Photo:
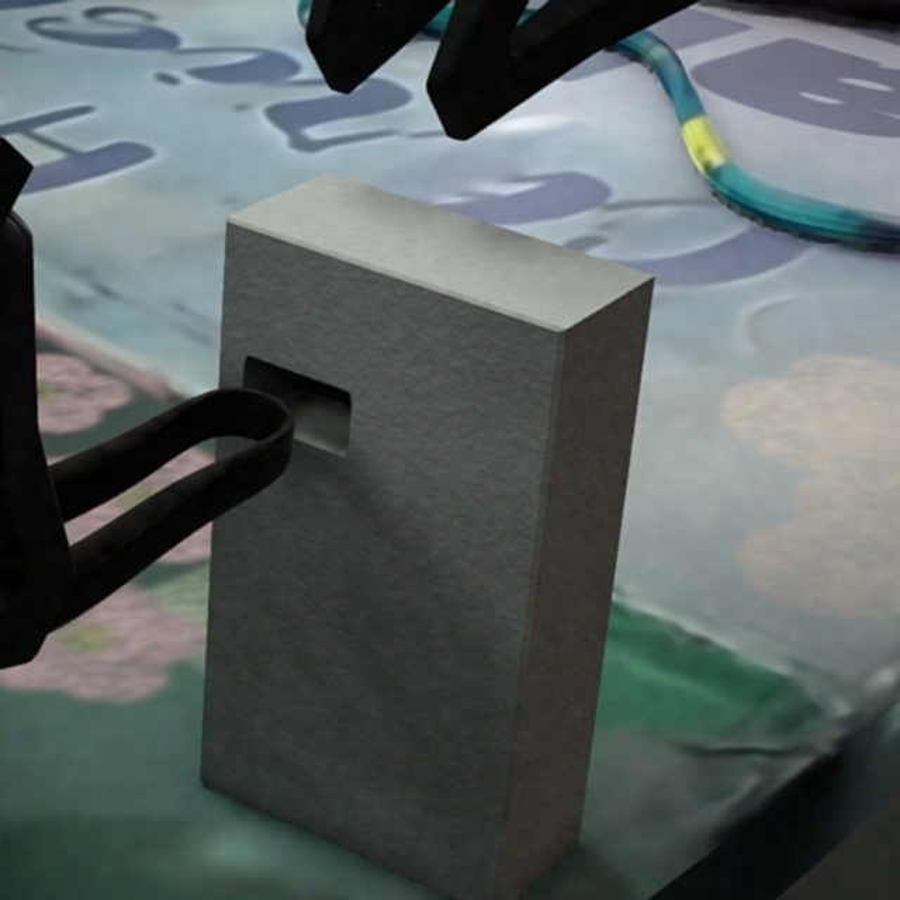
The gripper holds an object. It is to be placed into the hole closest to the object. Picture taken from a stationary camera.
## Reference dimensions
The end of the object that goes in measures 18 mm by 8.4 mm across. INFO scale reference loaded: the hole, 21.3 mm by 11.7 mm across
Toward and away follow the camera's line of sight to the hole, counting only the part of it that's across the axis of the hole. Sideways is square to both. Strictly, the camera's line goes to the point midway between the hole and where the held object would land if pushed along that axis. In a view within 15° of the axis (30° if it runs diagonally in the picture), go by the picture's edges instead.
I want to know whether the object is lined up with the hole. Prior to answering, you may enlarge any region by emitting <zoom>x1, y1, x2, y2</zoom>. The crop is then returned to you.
<zoom>100, 190, 490, 580</zoom>
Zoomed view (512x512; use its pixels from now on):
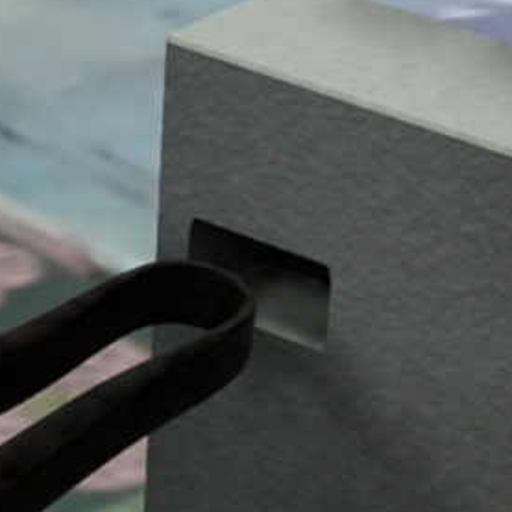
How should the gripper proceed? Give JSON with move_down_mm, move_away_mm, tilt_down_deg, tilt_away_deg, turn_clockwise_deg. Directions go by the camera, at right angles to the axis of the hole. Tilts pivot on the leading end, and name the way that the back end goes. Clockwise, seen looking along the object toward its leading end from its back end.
{"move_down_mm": 0.1, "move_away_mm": 0.2, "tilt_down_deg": 0, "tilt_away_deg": 0, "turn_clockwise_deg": -6}
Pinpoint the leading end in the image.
(226, 300)
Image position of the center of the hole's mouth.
(257, 284)
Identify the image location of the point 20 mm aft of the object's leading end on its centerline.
(124, 357)
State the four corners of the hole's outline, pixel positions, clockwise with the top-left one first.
(190, 215), (332, 267), (325, 353), (185, 300)
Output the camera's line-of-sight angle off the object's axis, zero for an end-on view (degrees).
43
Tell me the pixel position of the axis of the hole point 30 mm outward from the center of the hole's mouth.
(104, 369)
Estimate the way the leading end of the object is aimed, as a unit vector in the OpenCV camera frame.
[0.53, -0.34, 0.77]
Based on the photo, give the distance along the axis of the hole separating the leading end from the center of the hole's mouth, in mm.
6.5
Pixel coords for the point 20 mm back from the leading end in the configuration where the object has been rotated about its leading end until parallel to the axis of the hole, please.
(123, 357)
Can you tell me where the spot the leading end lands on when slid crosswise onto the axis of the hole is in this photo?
(226, 301)
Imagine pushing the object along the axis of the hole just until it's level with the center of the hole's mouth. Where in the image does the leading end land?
(257, 282)
